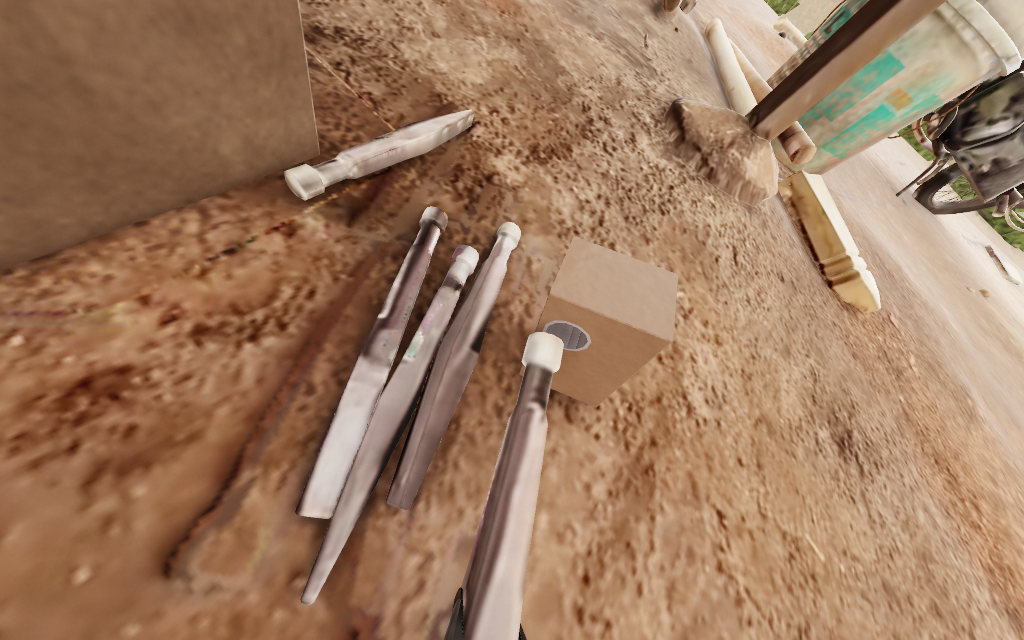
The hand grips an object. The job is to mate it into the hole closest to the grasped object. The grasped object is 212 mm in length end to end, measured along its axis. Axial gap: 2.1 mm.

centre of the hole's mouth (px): (566, 336)
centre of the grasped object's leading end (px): (546, 339)
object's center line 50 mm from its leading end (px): (526, 428)
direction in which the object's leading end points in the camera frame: [0.25, -0.82, 0.52]
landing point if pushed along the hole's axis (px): (547, 336)
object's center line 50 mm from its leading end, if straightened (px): (513, 422)
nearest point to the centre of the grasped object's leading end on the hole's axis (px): (565, 339)
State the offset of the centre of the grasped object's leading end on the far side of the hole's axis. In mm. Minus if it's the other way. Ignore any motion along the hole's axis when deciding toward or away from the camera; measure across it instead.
+6.3
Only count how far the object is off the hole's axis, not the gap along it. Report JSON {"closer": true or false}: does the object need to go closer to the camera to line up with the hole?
{"closer": true}
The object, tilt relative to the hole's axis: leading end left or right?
left
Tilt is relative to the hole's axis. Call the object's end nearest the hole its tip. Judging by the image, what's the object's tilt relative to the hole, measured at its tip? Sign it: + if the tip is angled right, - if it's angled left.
-8°
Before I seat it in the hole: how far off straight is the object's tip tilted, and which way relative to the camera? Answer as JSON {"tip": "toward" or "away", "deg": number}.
{"tip": "toward", "deg": 4}
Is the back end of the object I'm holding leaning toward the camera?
No.
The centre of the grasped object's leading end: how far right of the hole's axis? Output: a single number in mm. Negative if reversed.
-9.9
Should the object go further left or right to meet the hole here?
right
